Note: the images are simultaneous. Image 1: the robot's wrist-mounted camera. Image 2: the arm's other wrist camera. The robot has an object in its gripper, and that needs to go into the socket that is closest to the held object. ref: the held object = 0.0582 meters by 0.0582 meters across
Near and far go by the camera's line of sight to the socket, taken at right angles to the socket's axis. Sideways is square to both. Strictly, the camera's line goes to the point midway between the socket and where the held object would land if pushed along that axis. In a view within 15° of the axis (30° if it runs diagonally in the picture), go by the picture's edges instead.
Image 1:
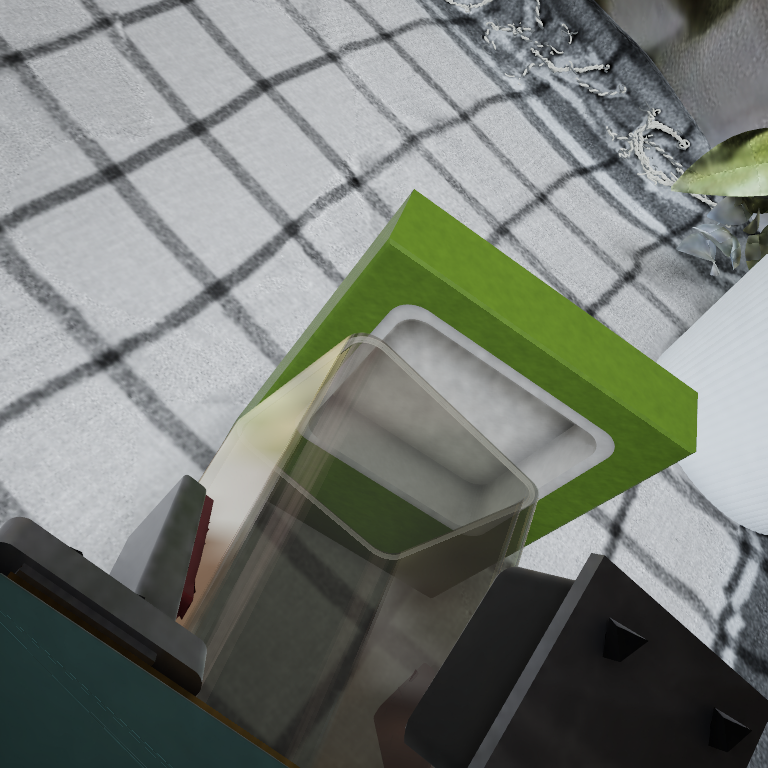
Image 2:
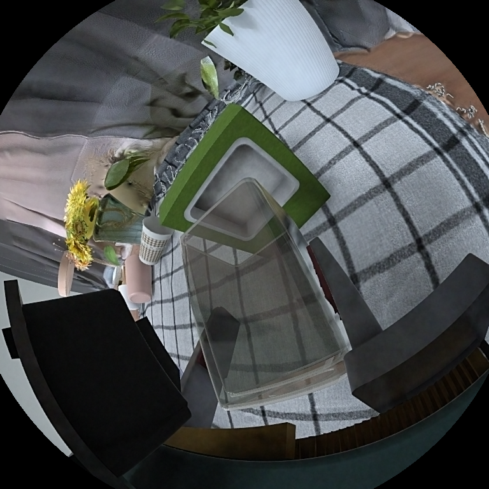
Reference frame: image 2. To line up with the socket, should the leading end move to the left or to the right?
right
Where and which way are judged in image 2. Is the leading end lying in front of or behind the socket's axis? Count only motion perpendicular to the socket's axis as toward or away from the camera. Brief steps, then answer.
Image 2: leading end at x=241, y=231, socket at x=246, y=198
Image 1: leading end at x=378, y=460, socket at x=442, y=436
Let g be the gap along the axis, d the offset away from image 2's camera, and s the offset to the right in image 2
s ≈ -14.0 mm
In image 2 it looks 15.2 mm out along the axis: 0.64 g + 0.76 d + 0.06 s = 15.2
In image 1 it looks -12.8 mm across the axis (right is positive): -0.74 d + 0.67 s = -12.8
Solving: g = 19.6 mm, d = 4.6 mm
=> behind
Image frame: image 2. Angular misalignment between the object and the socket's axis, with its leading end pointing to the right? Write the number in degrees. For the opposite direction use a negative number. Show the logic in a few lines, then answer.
Leading end at x=241, y=231
50 mm back along its center line: x=270, y=302
If it were straight, that would be at x=276, y=299
The difference has a component of 7.1 px to the left
At about 2.05 px/mm, that's 7.1 / 2.05 = 3.5 mm
Its tail end leans asin(3.5 / 50) = 4° that way, so its leading end points to the right
=> 4
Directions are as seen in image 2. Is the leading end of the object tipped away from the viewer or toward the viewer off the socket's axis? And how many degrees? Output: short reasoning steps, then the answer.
If it were straight, the object would be seen about 48° from end-on
It's seen about 48° from end-on
Its tail end leans 48 - 48 = 0°
=> 0°
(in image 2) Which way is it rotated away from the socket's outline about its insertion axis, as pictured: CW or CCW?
CW
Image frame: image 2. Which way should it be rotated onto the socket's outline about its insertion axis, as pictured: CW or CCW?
CCW
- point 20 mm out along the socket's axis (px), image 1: x=423, y=495
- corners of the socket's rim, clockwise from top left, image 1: x=409, y=310, x=607, y=445, x=468, y=532, x=301, y=428
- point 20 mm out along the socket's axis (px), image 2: x=258, y=215
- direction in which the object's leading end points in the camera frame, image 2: [-0.30, -0.73, 0.61]
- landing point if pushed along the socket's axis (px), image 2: x=231, y=213
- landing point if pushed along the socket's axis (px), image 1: x=401, y=402
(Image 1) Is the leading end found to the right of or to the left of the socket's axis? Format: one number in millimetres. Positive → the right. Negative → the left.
-13.1
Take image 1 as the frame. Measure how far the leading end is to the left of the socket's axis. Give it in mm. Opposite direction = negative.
13.1
